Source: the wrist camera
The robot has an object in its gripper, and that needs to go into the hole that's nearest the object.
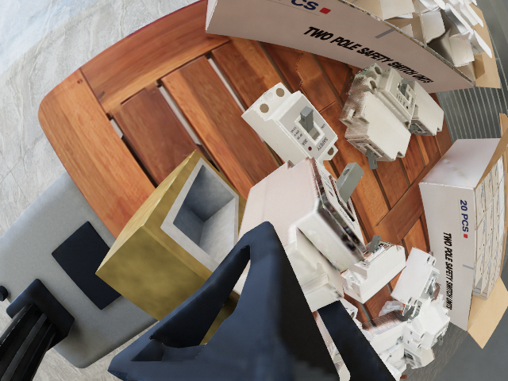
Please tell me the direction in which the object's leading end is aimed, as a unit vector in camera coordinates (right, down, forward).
[-0.73, 0.55, 0.40]

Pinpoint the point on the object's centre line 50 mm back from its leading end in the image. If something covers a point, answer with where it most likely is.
(342, 196)

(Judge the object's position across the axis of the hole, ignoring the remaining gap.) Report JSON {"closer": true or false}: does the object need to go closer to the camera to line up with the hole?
{"closer": false}

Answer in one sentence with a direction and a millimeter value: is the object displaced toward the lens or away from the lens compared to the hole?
It is displaced 4.3 mm toward the lens.

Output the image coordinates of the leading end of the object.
(263, 247)

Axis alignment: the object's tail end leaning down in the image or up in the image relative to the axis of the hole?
Down

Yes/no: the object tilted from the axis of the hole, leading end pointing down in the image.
No

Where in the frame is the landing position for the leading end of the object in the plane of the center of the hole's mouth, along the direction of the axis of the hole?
(247, 258)

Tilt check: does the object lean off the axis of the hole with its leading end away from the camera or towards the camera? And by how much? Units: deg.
Away, 9°

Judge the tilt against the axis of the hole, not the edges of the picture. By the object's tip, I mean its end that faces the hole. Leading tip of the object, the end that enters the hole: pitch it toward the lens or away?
Toward the lens

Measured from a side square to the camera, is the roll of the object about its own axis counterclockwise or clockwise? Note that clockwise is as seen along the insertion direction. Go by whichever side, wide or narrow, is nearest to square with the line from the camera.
Counterclockwise

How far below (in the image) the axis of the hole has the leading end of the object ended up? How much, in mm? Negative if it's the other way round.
33.8

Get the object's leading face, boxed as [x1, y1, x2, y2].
[227, 189, 283, 322]

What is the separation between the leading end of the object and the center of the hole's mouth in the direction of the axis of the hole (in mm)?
11.8 mm

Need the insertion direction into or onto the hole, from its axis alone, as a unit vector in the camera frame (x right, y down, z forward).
[-0.76, 0.60, 0.24]

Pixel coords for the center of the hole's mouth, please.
(213, 208)
